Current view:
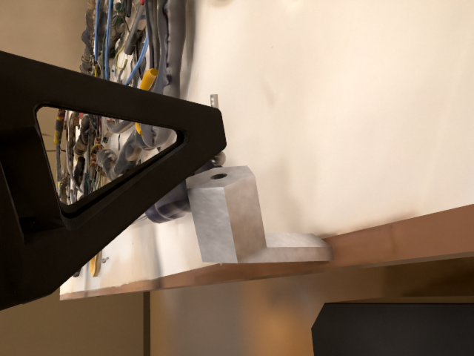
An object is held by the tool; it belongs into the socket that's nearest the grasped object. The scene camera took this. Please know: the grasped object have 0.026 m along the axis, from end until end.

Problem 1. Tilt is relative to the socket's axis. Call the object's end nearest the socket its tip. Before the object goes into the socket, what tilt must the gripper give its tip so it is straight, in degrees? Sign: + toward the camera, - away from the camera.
-9°
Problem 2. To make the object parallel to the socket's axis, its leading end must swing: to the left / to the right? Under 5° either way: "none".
Right
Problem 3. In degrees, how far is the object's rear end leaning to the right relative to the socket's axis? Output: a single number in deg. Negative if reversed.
7
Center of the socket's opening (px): (218, 176)
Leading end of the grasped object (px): (218, 165)
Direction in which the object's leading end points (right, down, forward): [0.05, 0.99, 0.13]
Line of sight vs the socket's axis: 74°
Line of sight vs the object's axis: 85°
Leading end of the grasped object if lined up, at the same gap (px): (216, 165)
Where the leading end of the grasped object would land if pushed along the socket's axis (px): (220, 176)
